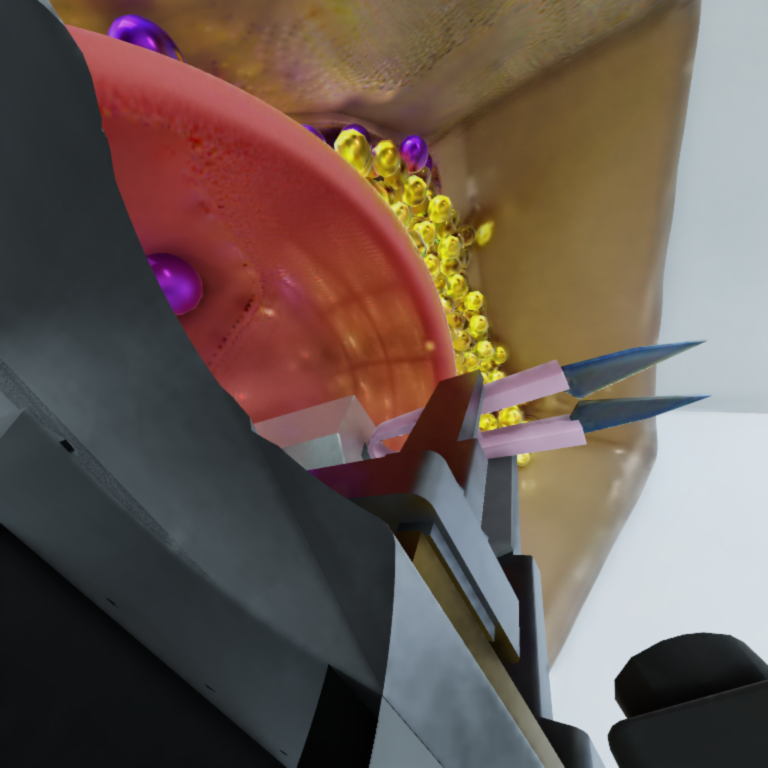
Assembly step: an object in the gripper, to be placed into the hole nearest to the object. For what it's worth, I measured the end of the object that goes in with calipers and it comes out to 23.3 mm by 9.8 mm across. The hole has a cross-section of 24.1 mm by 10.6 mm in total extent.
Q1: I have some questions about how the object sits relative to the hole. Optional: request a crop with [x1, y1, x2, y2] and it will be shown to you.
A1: [300, 310, 600, 610]
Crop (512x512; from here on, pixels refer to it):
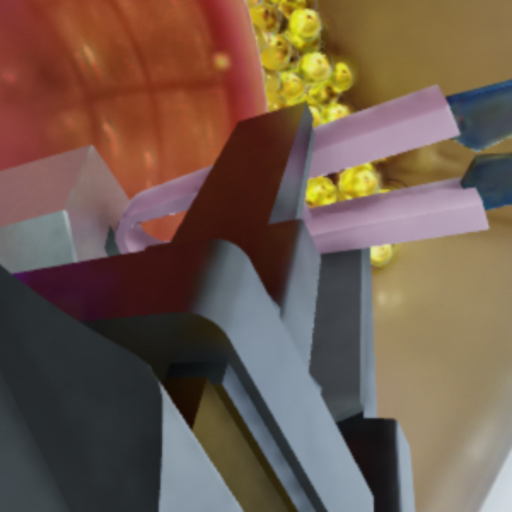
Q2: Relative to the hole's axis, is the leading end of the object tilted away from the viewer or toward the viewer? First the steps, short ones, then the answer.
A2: If it were straight, the object would be seen about 75° from end-on
It's seen about 58° from end-on
Its tail end leans 75 - 58 = 17° toward the viewer, so its leading end points away from the viewer
Answer: away
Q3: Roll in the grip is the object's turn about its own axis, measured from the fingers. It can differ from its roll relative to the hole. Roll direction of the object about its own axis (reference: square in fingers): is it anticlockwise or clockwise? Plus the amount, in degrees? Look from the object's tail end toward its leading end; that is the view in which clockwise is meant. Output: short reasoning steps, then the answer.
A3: Across its leading end, its midline runs from [115, 224] to [134, 255]
Square in the fingers, that would run from [115, 224] to [134, 255]
So it's rolled about 0°
Answer: 0°
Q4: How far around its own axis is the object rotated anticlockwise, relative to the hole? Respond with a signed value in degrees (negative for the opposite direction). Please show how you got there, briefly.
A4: Across its leading end, its midline runs from [115, 224] to [134, 255]
Matched to the hole, that would run from [115, 224] to [133, 255]
So it's rolled about 1° anticlockwise
Answer: 1
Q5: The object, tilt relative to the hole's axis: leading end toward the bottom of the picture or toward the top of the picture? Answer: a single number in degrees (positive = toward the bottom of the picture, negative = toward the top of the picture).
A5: -1
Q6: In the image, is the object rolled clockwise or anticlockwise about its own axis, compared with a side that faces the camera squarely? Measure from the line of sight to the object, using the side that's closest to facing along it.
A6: anticlockwise
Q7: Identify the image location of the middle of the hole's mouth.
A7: [123, 275]
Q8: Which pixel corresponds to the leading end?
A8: [125, 239]
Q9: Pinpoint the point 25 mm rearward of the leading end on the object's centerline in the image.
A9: [214, 218]
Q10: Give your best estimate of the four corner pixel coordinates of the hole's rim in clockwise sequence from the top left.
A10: [110, 223], [141, 299], [137, 328], [104, 248]
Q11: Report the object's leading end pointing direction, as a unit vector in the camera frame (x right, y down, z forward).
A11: [-0.84, 0.30, 0.44]
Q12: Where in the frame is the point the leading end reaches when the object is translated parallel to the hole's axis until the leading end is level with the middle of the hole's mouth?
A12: [118, 241]
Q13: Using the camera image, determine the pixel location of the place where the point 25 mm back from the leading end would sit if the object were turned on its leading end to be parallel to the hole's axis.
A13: [220, 215]
